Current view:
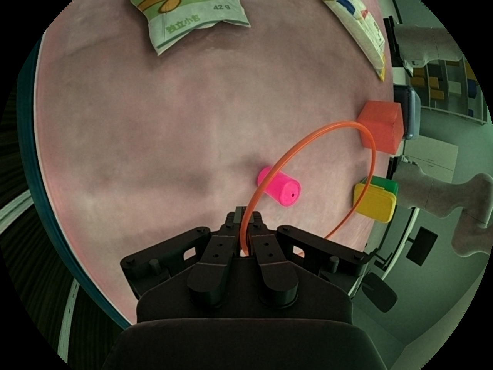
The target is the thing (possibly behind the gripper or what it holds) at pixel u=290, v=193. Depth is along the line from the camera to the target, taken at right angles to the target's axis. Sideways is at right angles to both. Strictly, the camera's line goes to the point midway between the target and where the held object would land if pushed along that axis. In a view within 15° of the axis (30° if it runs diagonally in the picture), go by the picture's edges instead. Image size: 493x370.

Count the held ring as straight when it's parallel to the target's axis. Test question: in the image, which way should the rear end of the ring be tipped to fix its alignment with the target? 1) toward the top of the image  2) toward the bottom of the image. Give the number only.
1
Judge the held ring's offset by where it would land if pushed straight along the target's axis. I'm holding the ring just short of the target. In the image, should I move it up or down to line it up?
down
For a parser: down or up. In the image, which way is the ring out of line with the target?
up
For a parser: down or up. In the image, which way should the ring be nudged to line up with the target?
down
